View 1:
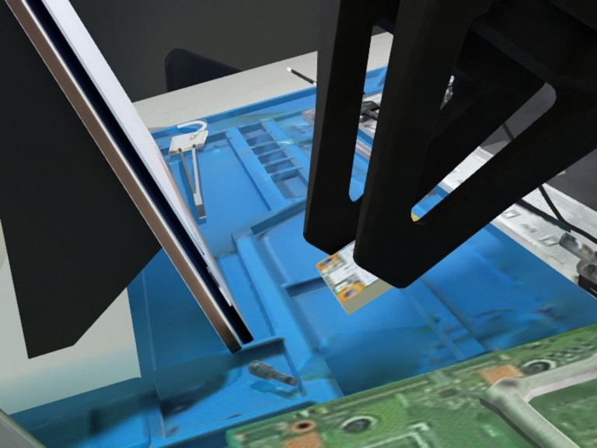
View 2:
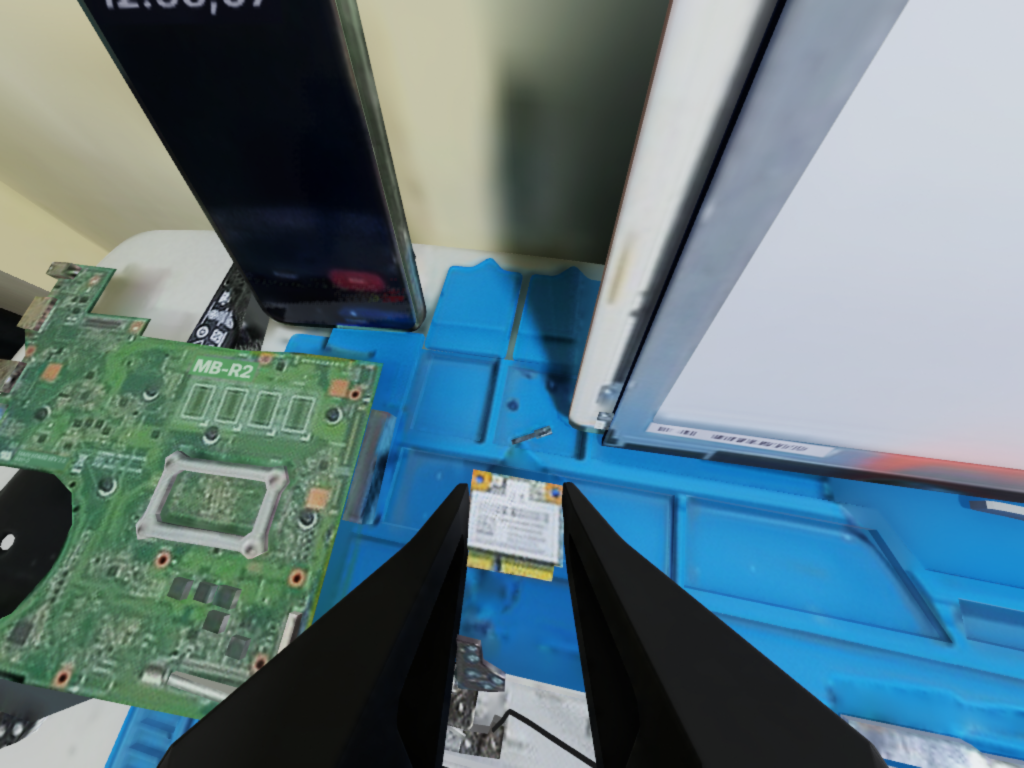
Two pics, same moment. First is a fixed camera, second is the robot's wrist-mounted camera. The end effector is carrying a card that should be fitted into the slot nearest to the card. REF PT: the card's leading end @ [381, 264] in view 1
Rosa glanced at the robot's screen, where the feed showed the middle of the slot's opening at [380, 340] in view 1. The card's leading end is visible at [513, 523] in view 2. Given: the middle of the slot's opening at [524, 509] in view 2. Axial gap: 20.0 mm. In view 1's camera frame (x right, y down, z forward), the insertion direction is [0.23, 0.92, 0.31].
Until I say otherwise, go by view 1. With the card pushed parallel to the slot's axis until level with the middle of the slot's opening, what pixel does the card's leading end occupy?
[398, 338]
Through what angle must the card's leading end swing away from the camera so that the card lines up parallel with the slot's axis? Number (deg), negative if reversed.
-2
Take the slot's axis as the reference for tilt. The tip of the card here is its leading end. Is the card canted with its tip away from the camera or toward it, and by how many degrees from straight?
Tip away from the camera, 2°
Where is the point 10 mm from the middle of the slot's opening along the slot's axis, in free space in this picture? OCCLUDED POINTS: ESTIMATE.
[371, 304]
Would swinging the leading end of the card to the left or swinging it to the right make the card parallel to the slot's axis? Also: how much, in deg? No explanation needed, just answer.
14 degrees left
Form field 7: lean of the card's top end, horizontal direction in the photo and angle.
Left, 14°
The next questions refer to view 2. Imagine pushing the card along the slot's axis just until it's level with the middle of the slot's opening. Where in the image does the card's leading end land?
[517, 520]
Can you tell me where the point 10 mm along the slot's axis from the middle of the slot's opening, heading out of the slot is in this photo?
[522, 509]
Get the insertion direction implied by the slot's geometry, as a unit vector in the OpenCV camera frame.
[0.08, 0.34, 0.94]
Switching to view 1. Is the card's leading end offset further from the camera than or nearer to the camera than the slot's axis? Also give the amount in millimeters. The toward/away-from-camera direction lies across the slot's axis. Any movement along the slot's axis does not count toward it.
0.9 mm nearer
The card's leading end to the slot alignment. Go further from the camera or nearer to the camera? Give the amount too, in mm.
0.9 mm further
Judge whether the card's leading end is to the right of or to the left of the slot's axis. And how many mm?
4.6 mm right
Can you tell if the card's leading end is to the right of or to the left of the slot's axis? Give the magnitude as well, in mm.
4.6 mm right
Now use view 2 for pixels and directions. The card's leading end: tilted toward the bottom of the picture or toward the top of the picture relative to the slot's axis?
down
